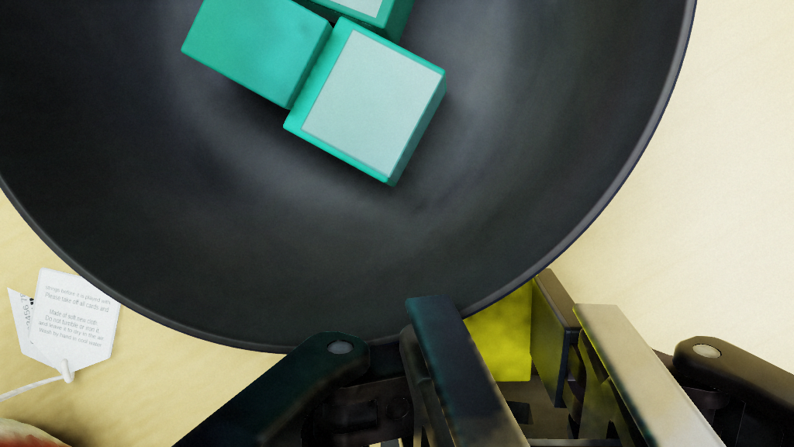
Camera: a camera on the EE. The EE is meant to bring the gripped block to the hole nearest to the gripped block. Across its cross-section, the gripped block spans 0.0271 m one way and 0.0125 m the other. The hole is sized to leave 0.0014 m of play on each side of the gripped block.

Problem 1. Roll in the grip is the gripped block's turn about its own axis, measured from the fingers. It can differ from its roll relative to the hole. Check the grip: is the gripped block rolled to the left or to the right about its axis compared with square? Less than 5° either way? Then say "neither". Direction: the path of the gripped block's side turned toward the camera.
Right

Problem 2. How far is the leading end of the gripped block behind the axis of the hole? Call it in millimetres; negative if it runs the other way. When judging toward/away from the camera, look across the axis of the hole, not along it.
6.0

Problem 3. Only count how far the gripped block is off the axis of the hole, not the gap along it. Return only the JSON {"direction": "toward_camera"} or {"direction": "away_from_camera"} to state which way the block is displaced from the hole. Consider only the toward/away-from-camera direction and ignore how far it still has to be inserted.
{"direction": "away_from_camera"}

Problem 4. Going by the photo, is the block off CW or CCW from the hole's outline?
It's off 17.4° CCW.

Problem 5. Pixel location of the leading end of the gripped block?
x=478, y=374

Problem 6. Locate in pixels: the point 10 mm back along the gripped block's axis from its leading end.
x=480, y=340

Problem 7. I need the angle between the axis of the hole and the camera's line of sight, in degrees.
68.6

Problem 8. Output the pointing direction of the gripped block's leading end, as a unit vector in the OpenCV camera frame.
[-0.05, 0.99, 0.10]

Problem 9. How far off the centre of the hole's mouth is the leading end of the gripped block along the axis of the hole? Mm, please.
7.4 mm
